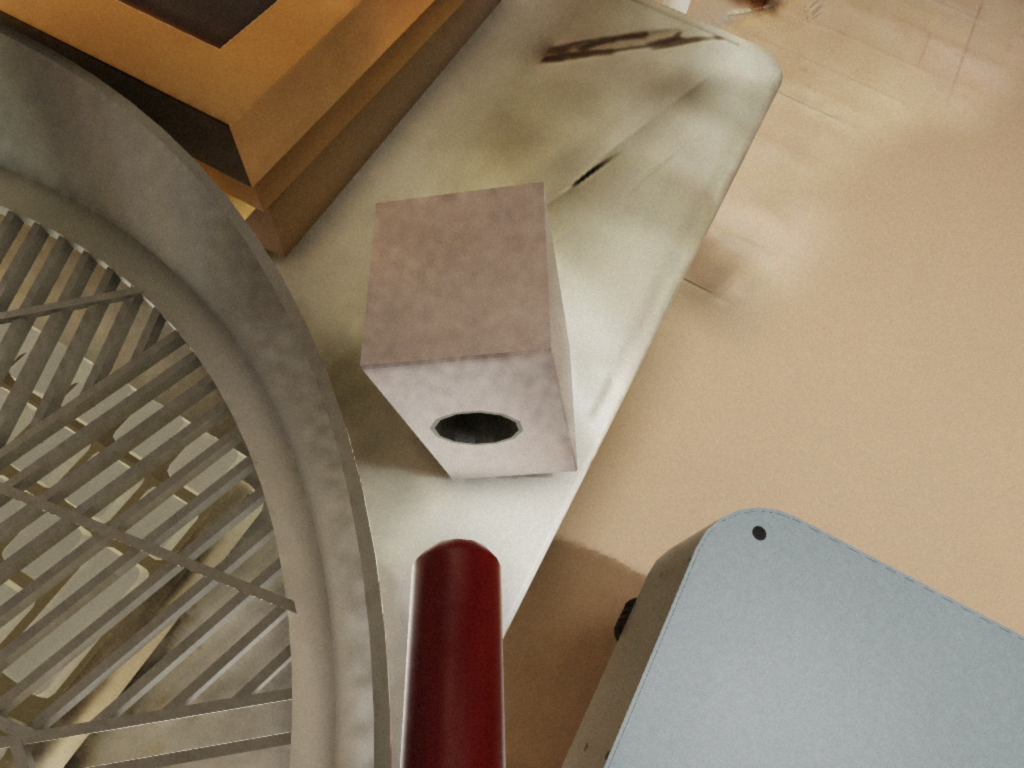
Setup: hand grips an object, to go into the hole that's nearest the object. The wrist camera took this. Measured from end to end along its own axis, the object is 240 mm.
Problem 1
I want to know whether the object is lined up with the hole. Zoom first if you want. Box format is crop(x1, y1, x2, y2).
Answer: crop(170, 268, 670, 768)
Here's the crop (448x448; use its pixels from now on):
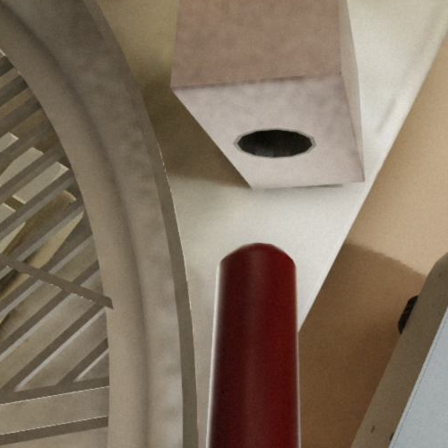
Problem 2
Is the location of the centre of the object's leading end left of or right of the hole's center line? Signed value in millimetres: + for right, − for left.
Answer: -4.5
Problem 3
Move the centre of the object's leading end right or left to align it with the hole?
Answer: Right
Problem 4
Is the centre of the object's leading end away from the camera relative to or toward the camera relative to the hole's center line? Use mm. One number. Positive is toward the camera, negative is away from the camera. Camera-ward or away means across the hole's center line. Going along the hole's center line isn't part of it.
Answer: -1.6
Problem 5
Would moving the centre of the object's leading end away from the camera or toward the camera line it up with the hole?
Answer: Toward
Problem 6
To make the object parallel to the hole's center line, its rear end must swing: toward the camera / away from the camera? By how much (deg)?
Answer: Away, 10°
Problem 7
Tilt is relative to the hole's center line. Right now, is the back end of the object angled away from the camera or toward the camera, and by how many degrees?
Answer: Toward the camera, 10 degrees
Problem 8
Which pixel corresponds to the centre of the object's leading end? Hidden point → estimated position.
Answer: (257, 252)
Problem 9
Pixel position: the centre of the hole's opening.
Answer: (274, 144)
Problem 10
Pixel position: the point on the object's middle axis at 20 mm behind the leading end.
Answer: (255, 330)
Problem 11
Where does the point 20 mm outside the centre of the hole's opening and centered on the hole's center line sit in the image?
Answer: (274, 212)
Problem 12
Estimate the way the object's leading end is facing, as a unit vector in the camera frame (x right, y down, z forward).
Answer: [-0.03, -0.81, 0.58]
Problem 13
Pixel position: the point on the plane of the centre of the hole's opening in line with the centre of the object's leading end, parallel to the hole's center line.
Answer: (259, 146)
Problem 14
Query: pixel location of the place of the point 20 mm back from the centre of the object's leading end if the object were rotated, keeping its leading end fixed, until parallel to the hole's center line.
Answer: (255, 332)
